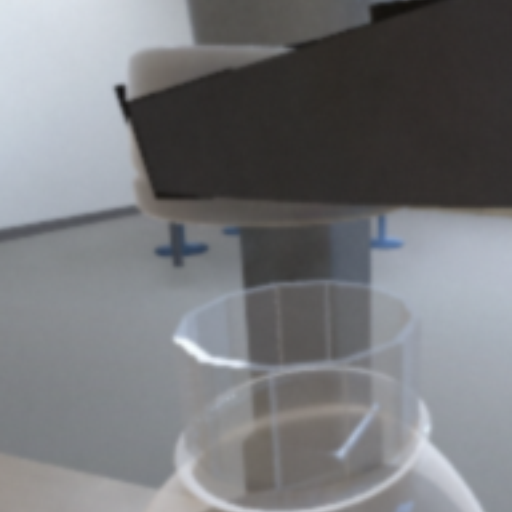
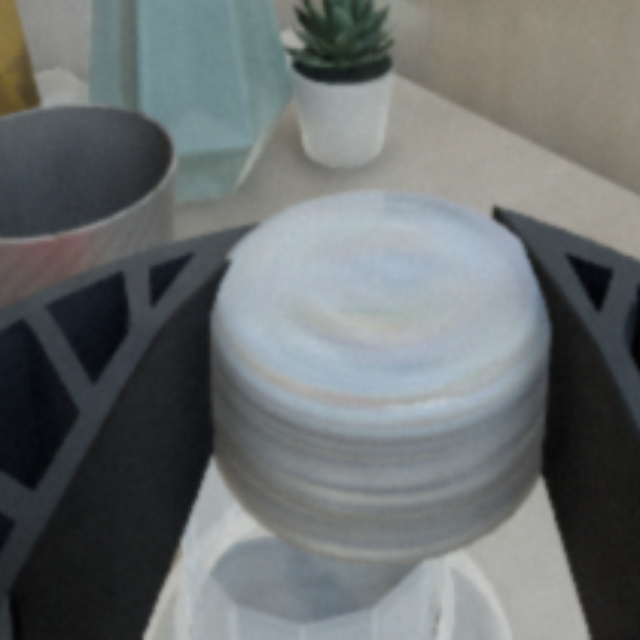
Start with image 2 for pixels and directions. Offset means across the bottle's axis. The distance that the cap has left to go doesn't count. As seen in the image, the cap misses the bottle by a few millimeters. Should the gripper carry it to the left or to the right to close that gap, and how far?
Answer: To the left, 8 mm
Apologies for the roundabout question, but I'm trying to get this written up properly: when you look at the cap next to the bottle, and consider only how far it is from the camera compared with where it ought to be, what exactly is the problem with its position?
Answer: It's too close to the camera
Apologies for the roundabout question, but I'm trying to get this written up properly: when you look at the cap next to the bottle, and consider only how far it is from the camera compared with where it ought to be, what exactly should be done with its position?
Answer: Move it farther from the camera
